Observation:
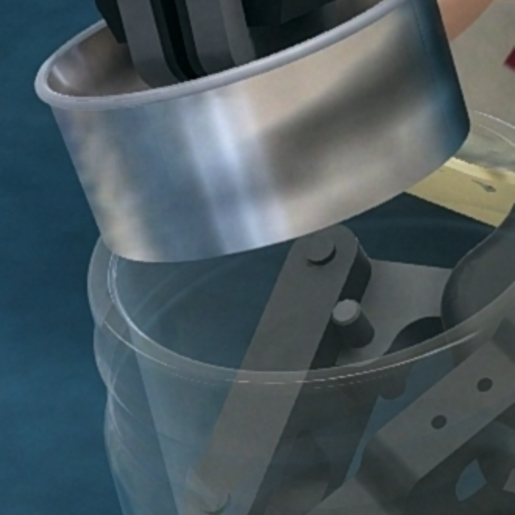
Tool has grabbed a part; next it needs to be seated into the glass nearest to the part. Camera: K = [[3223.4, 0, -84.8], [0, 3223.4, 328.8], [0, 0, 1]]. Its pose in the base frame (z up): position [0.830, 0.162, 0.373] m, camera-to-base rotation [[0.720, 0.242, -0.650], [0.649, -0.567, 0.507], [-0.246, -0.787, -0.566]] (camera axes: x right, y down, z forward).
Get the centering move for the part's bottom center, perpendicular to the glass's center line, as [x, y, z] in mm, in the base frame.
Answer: [3.6, 1.3, 0.0]
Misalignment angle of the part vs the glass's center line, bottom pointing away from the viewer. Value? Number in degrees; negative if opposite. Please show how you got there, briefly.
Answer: If it were straight, the part would be seen about 56° from end-on
It's seen about 73° from end-on
Its upper end leans 73 - 56 = 17° away from the viewer, so its bottom points toward the viewer
Final answer: -17
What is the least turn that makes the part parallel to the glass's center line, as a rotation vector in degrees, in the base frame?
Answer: [8, 15, 0]
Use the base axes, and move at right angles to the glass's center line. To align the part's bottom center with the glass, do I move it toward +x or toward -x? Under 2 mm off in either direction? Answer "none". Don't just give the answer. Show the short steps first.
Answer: Move to the right ≈ 3.5 mm, along [0.73, 0.69, 0.00]
Move away from the viewer ≈ -1.6 mm, along [-0.69, 0.73, 0.00]
x: 3.5 × 0.73 + -1.6 × -0.69 = 3.7 mm
Final answer: +x
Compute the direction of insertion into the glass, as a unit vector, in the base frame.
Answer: [0.00, 0.00, -1.00]
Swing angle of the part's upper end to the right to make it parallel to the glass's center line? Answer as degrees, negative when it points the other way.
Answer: +6
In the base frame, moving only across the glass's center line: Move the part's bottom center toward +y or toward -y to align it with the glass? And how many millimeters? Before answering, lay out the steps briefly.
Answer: Move to the right ≈ 3.5 mm, along [0.73, 0.69, 0.00]
Move away from the viewer ≈ -1.6 mm, along [-0.69, 0.73, 0.00]
y: 3.5 × 0.69 + -1.6 × 0.73 = 1.2 mm
Final answer: +y, 1.2 mm
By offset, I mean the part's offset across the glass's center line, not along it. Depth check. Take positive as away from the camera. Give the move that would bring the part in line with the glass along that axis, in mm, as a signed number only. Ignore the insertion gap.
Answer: -1.6
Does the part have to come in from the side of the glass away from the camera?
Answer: Yes
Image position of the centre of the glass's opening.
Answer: x=325, y=234
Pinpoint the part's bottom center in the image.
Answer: x=284, y=178
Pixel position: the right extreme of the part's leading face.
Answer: x=469, y=119
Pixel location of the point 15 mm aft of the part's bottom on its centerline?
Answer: x=247, y=68
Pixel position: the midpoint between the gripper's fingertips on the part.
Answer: x=229, y=8
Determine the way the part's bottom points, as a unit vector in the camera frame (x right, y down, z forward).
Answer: [0.34, 0.89, 0.30]
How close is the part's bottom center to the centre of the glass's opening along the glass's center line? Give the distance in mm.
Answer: 8.4 mm
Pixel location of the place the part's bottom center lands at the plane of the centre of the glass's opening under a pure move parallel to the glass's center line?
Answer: x=296, y=233
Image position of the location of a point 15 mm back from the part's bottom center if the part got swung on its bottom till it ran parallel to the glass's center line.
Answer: x=262, y=78
